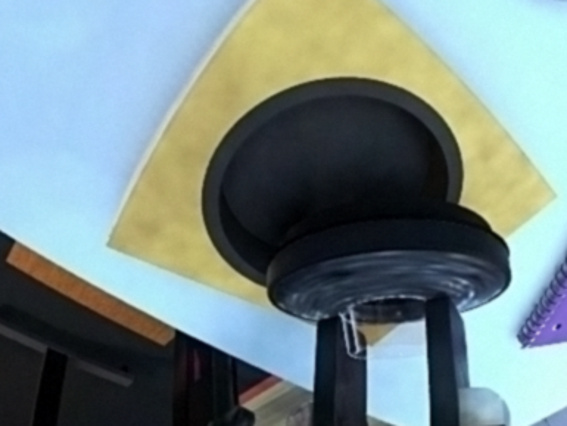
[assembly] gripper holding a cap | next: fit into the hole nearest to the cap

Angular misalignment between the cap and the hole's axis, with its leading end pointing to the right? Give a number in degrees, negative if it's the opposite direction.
14.3
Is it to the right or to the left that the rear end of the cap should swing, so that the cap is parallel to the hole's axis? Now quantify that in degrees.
Right, 14.3°
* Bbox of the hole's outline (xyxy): [218, 95, 448, 286]
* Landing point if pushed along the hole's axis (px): (375, 221)
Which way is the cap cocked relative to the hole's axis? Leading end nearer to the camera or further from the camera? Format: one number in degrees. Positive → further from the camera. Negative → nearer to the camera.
-21.2
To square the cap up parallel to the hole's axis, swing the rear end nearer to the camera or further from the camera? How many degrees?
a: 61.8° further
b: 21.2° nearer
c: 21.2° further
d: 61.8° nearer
b
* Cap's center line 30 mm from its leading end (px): (393, 341)
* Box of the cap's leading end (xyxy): [280, 196, 492, 285]
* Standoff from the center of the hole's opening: 15.8 mm
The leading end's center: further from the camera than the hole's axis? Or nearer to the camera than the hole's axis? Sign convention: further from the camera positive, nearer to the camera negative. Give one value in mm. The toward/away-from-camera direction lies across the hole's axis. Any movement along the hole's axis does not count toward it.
12.4
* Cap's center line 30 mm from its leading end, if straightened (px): (414, 322)
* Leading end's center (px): (387, 251)
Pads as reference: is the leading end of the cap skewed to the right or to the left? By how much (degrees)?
Right, 0.1°
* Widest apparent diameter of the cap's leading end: 213 px
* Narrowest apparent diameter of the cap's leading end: 88 px
